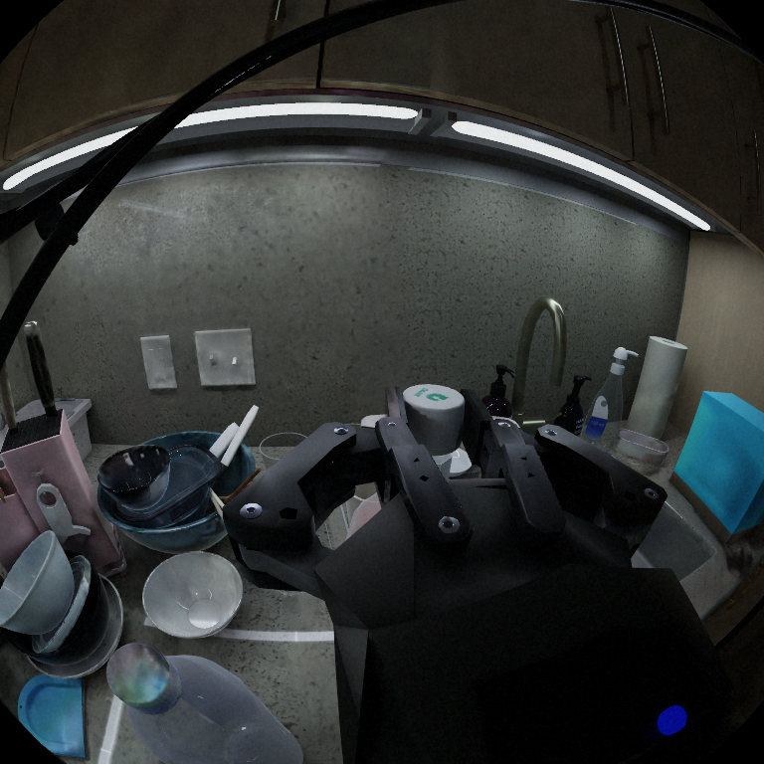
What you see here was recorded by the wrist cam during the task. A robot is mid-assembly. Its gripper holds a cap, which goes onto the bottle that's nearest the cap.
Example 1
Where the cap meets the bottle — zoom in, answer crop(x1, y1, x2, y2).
crop(360, 370, 530, 540)
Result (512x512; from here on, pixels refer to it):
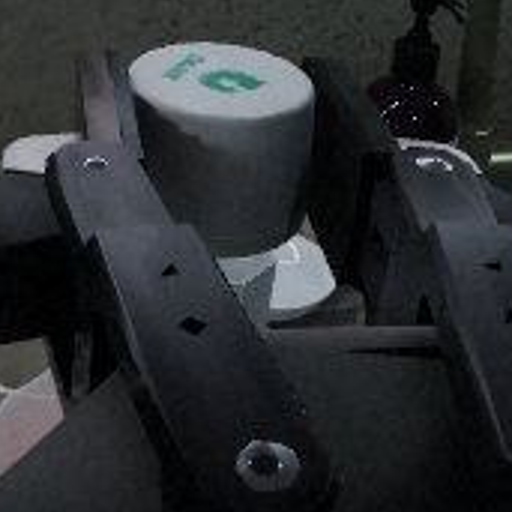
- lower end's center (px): (206, 204)
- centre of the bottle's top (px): (204, 245)
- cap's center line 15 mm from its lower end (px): (216, 124)
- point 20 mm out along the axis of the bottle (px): (216, 148)
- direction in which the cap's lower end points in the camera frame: [-0.04, 0.92, 0.38]
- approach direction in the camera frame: [-0.04, 0.93, 0.36]
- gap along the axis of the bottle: 15.6 mm
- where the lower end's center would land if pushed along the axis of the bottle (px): (197, 282)
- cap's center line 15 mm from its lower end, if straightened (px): (215, 123)
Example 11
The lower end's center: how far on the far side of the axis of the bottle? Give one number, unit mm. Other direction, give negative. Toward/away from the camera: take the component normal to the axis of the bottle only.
-12.1
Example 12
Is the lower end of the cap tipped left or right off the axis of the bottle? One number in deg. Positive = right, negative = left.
0
